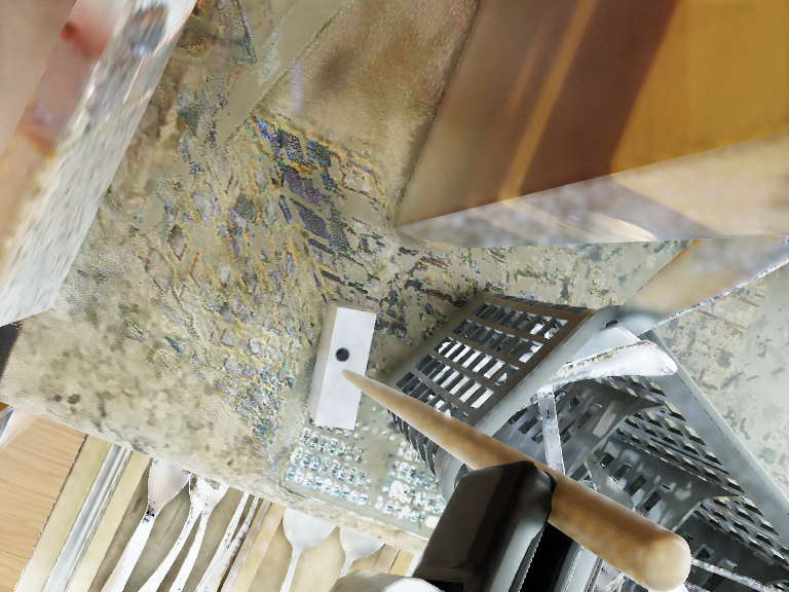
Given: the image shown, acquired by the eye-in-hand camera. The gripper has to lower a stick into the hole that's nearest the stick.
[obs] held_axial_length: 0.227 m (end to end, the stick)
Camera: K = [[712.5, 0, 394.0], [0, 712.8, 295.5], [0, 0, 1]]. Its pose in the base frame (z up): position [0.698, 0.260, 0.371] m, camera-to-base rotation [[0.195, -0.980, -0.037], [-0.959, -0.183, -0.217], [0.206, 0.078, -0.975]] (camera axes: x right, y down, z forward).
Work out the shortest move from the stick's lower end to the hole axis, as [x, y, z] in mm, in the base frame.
[3.6, -2.0, 0.0]

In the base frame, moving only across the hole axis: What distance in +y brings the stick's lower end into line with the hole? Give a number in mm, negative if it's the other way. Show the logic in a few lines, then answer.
Move right ≈ 2.7 mm, along [0.20, -0.98, 0.00]
Move down in the image ≈ -3.1 mm, along [-0.98, -0.20, 0.00]
y: 2.7 × -0.98 + -3.1 × -0.2 = -2.0 mm
=> -2.0

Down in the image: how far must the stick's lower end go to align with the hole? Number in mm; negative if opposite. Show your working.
Leading end at (345, 372), hole at (342, 354)
Gap along the axis ≈ 28.2 mm
Pushed straight in, it lands at (336, 361)
Its miss has a component of 6.6 px down in the image
Scale that way ≈ 2.09 px/mm
Offset = 6.6 / 2.09 = 3.2 mm
=> -3.2

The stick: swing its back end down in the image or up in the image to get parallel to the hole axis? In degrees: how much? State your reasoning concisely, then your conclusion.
Leading end at (345, 372)
50 mm back along its center line: (369, 387)
If it were straight, that would be at (364, 397)
The difference has a component of 10.0 px up in the image
At about 2.7 px/mm, that's 10.0 / 2.7 = 3.7 mm
Its back end leans asin(3.7 / 50) = 4° that way, so its leading end points down in the image
=> down, 4°

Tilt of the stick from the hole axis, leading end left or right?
left

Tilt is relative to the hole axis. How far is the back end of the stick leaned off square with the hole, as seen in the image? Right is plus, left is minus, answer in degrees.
2°

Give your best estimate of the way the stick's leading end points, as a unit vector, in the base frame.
[-0.08, 0.02, -1.00]

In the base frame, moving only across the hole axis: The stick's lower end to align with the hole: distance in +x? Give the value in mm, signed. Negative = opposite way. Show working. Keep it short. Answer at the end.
Move right ≈ 2.7 mm, along [0.20, -0.98, 0.00]
Move down in the image ≈ -3.1 mm, along [-0.98, -0.20, 0.00]
x: 2.7 × 0.2 + -3.1 × -0.98 = 3.6 mm
=> 3.6

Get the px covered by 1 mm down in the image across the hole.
2.1

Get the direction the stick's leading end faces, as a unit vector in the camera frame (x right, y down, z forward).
[-0.24, 0.00, 0.97]

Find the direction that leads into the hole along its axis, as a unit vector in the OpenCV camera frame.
[-0.21, -0.08, 0.98]
